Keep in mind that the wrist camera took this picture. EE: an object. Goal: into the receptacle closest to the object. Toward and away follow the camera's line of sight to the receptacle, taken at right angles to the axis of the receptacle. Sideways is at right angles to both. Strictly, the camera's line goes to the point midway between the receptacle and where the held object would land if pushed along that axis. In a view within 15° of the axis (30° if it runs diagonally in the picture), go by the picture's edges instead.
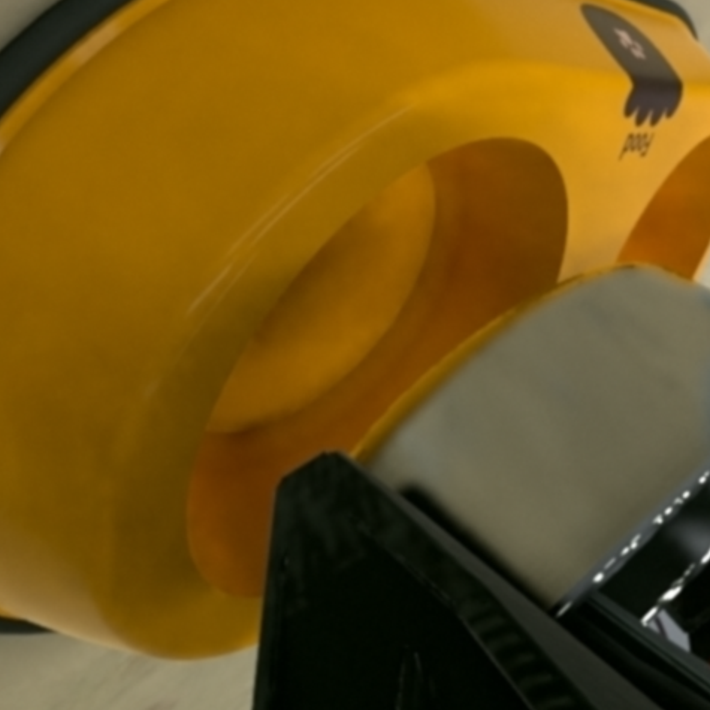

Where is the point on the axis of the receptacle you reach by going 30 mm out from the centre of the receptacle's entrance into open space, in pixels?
(512, 438)

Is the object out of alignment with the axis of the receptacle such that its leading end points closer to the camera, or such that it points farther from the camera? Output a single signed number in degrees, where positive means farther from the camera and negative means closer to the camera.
0

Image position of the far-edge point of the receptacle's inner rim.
(488, 419)

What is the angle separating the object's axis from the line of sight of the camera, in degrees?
72

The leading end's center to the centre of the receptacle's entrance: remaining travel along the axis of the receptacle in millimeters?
29 mm

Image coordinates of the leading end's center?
(497, 426)

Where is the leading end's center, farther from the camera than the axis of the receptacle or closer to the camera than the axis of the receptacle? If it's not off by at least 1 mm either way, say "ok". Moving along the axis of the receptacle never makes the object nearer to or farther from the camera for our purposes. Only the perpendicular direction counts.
Closer

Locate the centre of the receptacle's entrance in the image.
(421, 365)

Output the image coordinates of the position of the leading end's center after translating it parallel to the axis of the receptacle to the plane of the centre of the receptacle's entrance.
(405, 353)

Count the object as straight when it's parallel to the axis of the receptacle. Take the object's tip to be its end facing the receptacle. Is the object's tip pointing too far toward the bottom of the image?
No

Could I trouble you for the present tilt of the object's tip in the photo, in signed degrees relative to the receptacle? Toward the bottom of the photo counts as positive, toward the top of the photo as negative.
-14°

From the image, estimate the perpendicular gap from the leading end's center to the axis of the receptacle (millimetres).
11
